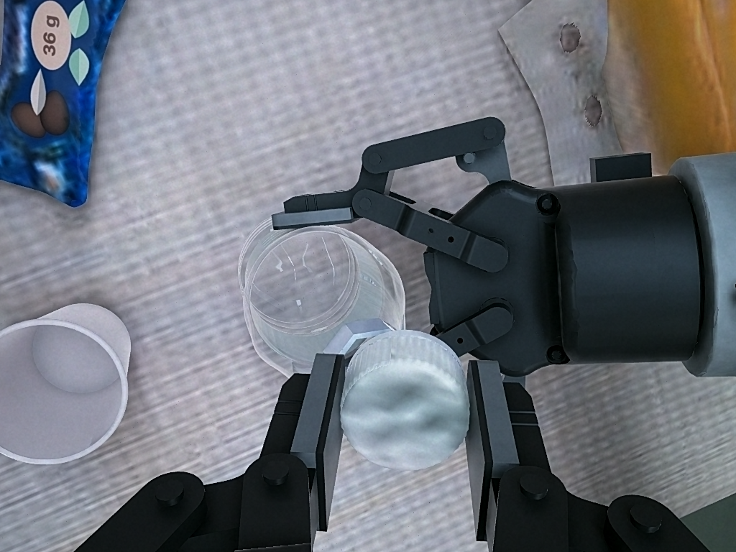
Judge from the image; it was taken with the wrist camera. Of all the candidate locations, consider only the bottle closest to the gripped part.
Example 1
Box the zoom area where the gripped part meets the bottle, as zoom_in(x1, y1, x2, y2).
zoom_in(320, 270, 520, 470)
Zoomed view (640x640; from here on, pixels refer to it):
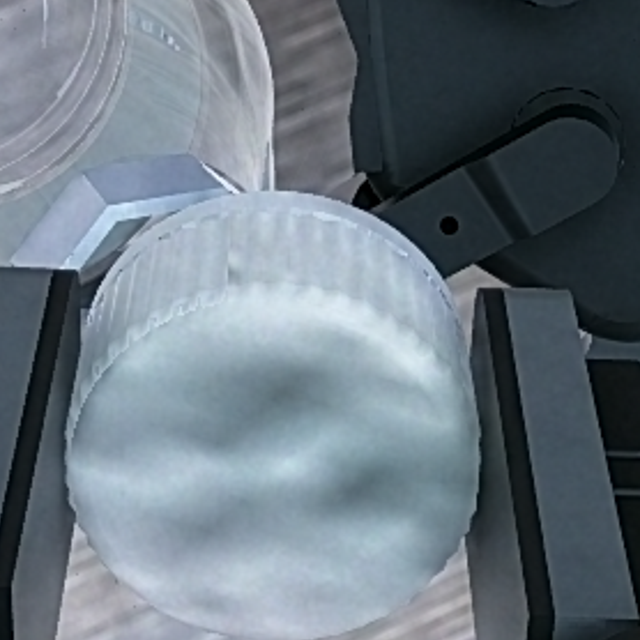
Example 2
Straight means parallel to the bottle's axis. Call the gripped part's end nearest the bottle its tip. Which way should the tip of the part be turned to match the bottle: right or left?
Left
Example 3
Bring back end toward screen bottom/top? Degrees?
Toward screen top, 13°
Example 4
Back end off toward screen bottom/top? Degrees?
Toward screen bottom, 13°
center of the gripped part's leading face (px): (273, 361)
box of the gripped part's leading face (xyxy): [83, 189, 465, 520]
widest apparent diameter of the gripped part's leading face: 383 px
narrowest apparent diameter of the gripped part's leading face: 330 px
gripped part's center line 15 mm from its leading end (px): (271, 465)
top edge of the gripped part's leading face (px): (275, 189)
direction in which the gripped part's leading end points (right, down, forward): [0.07, -0.37, 0.93]
